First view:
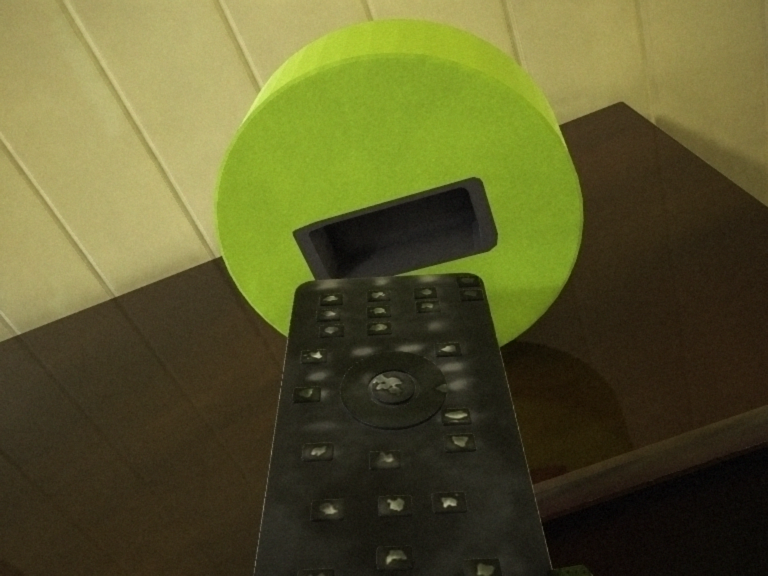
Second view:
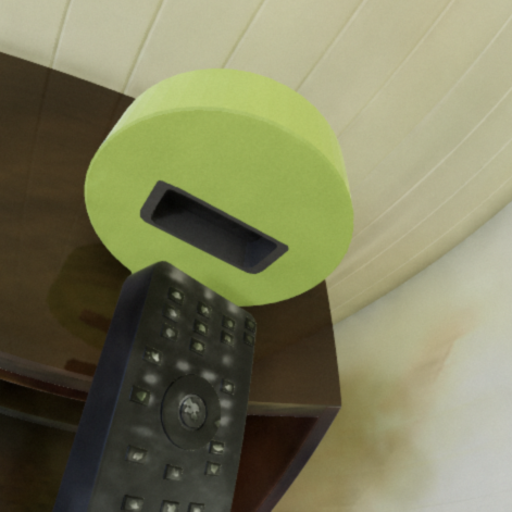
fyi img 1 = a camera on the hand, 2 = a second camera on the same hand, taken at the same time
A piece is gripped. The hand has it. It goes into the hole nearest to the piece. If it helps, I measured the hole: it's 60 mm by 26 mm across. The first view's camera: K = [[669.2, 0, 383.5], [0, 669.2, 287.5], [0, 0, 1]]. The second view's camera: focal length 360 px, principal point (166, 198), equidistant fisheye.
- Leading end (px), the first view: (389, 302)
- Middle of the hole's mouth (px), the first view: (395, 238)
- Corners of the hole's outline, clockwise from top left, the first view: (306, 230), (466, 185), (485, 246), (333, 285)
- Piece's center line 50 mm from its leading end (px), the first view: (395, 420)
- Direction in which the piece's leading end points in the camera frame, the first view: [-0.02, -0.60, 0.80]
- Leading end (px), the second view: (194, 296)
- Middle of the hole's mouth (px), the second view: (213, 232)
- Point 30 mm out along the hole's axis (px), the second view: (200, 283)
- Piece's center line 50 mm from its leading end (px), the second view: (170, 413)
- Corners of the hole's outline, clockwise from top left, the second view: (168, 187), (279, 245), (249, 270), (147, 219)
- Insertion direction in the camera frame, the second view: [0.26, -0.66, 0.71]
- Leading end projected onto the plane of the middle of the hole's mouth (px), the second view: (210, 233)
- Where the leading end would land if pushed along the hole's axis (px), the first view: (395, 242)
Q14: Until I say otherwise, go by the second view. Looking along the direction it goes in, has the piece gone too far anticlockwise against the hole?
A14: No
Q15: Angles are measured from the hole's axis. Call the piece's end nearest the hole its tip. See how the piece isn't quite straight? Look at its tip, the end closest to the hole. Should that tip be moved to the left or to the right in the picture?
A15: Right
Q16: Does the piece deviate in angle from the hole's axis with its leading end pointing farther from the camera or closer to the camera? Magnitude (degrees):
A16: Closer, 3°
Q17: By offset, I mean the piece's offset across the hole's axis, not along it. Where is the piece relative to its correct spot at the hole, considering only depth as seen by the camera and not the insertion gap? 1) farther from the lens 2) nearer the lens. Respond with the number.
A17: 1
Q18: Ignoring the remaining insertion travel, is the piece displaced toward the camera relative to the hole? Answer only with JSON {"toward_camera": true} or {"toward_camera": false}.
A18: {"toward_camera": false}
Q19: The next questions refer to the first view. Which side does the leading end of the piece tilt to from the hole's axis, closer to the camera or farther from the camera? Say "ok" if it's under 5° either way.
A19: ok
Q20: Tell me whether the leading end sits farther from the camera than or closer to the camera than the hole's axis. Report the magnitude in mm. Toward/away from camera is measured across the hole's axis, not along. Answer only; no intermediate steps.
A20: Farther, 2 mm
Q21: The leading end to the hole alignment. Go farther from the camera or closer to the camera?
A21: Closer
